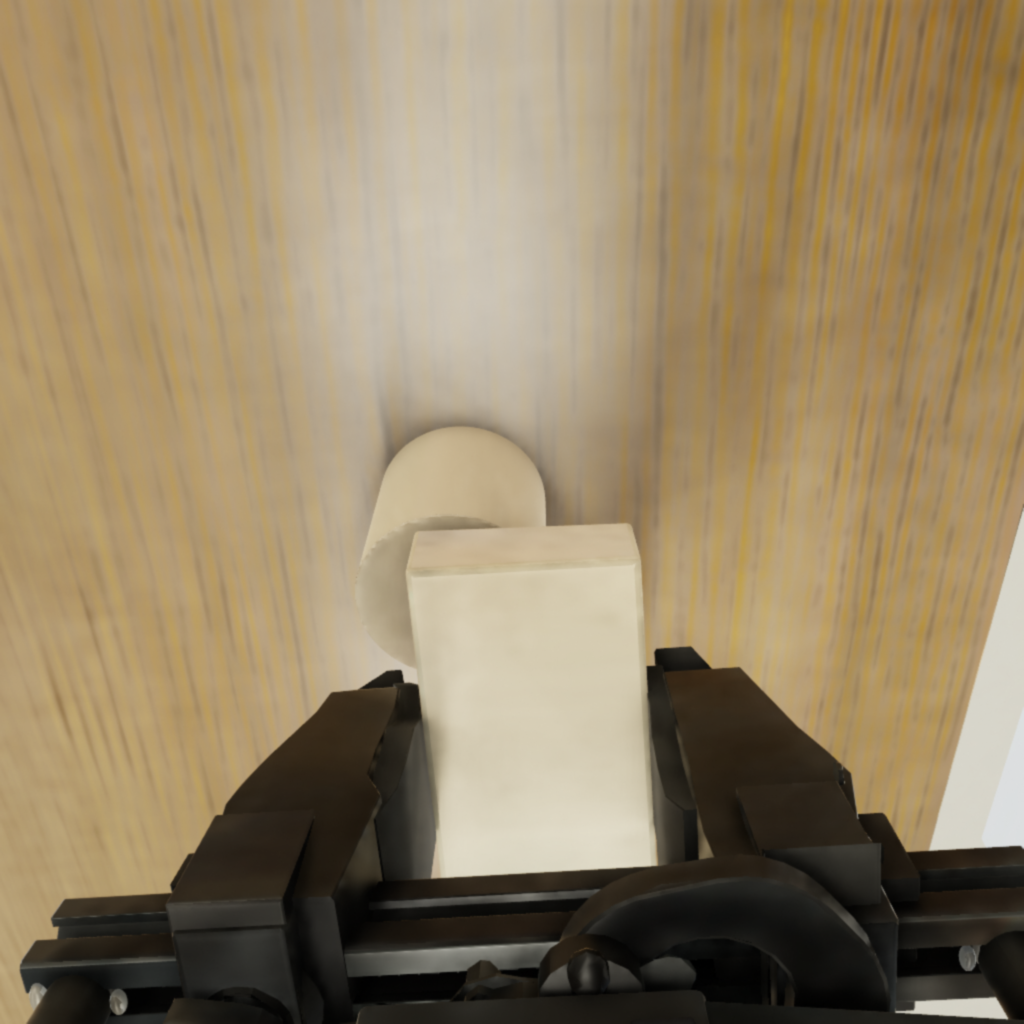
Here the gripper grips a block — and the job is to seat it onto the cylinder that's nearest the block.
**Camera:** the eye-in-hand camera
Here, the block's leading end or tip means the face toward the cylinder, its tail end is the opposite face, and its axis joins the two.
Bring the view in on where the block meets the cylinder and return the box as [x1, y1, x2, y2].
[280, 404, 900, 1024]
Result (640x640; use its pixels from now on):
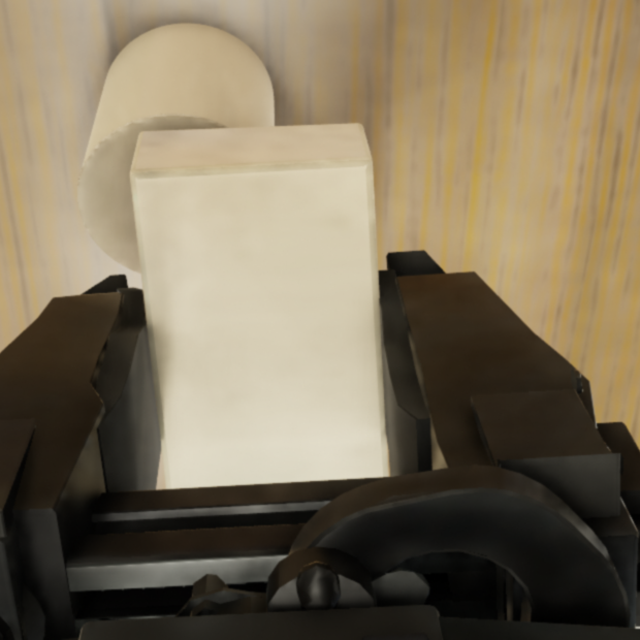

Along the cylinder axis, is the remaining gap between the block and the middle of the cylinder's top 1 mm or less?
No
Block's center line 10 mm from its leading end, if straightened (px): (268, 374)
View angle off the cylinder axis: 35.9 degrees
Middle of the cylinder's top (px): (176, 202)

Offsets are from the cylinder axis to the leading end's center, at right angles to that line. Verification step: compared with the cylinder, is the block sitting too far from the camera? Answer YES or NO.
YES
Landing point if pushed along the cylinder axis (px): (266, 274)

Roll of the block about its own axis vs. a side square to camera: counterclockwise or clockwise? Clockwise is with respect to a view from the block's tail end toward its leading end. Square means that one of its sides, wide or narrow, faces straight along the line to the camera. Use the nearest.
Counterclockwise
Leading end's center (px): (267, 324)

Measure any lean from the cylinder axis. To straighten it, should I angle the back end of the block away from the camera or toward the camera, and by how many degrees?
Away from the camera, 12.0 degrees

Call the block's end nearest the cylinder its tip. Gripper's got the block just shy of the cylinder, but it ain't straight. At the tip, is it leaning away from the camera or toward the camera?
Away
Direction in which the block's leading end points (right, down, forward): [0.03, -0.32, 0.95]
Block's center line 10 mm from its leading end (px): (267, 362)
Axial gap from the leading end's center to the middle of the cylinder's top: 11 mm

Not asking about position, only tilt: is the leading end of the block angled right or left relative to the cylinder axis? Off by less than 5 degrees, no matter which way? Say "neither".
neither
